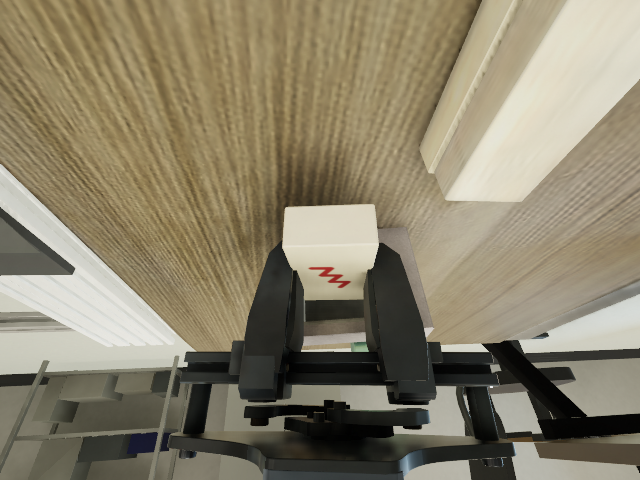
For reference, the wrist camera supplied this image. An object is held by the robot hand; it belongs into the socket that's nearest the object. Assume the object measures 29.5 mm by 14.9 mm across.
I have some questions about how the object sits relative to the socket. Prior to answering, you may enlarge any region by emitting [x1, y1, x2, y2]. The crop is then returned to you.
[220, 120, 460, 360]
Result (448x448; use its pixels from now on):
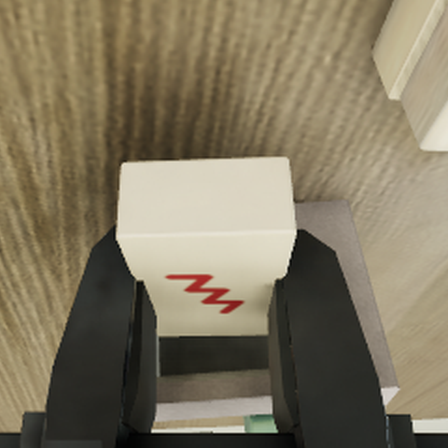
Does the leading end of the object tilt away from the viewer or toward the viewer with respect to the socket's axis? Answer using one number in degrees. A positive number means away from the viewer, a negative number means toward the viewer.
7
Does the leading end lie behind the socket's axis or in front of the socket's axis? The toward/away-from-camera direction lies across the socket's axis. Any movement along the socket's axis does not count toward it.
behind
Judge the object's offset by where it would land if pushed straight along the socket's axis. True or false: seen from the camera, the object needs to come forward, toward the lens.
True
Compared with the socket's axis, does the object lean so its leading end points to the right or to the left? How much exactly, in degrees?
0°
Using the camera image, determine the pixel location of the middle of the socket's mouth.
[213, 341]
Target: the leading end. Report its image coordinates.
[213, 308]
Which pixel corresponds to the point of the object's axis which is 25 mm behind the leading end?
[211, 273]
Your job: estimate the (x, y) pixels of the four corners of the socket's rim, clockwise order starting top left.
[154, 316], [269, 308], [278, 368], [155, 376]
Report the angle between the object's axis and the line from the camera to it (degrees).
18
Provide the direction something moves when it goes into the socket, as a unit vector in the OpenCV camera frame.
[0.07, 0.56, 0.83]
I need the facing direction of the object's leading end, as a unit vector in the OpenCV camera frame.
[0.06, 0.45, 0.89]
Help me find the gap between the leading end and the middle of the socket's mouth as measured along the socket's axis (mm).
3.6
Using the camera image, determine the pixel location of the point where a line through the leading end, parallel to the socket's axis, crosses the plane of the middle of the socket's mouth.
[213, 314]
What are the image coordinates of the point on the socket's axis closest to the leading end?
[213, 336]
